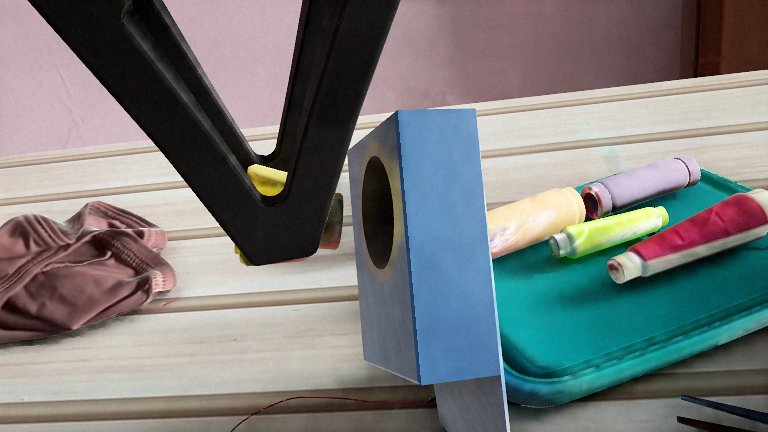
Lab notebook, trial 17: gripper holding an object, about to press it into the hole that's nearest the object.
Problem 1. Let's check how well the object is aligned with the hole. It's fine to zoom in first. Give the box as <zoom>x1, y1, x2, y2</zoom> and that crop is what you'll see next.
<zoom>270, 130, 490, 350</zoom>
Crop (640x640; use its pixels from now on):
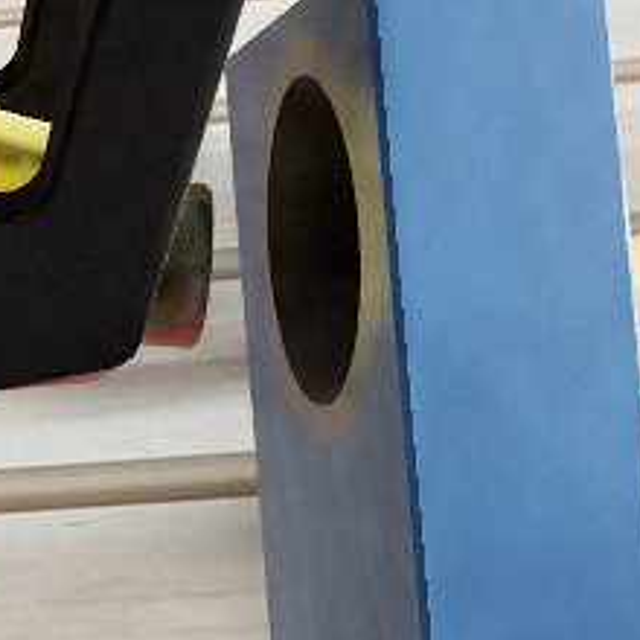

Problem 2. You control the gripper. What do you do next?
Swing the object's tail end 7° down in the image and 6° toward the camera, pivoting on its leading end. Then guide it straight in.

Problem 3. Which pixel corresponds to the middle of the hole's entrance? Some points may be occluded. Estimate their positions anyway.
(310, 242)

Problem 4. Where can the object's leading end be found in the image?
(203, 267)

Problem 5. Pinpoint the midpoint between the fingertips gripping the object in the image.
(31, 309)

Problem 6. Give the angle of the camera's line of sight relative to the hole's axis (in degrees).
75°

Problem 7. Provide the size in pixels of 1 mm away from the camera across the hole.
3.3

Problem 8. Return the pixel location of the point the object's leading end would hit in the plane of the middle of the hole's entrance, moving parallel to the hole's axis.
(305, 260)

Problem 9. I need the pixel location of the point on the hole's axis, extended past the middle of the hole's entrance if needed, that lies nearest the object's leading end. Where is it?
(206, 248)
